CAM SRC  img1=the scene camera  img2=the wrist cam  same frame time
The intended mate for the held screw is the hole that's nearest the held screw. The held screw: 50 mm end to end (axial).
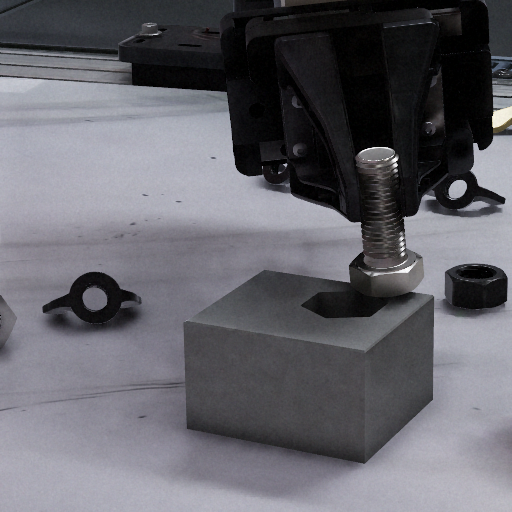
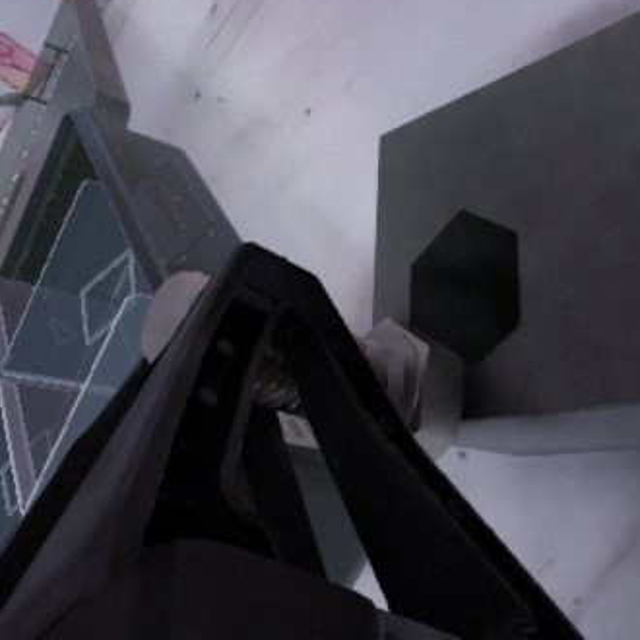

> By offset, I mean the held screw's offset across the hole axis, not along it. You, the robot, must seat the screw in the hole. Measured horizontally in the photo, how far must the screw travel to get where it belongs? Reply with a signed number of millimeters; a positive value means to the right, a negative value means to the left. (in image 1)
-15.4 mm

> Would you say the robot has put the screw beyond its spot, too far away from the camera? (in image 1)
Yes

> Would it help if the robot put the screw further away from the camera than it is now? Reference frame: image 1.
No

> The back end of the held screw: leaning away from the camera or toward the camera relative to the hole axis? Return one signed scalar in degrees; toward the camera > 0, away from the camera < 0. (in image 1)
6

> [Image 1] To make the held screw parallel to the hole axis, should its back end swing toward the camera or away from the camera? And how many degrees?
Away, 6 degrees

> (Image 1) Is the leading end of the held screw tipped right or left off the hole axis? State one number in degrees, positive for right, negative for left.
5

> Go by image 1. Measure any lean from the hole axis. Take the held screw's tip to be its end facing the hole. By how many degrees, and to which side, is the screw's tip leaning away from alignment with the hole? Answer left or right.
5 degrees, right
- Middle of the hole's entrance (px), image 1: (344, 304)
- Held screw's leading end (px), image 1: (387, 284)
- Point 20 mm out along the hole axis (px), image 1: (344, 250)
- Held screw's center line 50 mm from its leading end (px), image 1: (376, 154)
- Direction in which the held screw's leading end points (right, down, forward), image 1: [0.11, 0.91, 0.41]
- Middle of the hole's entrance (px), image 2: (460, 292)
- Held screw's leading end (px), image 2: (415, 407)
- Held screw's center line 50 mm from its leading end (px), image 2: (165, 316)
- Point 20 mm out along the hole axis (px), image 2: (370, 268)
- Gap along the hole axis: 2.6 mm
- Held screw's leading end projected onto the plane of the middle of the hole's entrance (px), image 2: (427, 409)
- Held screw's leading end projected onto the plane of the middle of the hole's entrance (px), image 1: (387, 290)
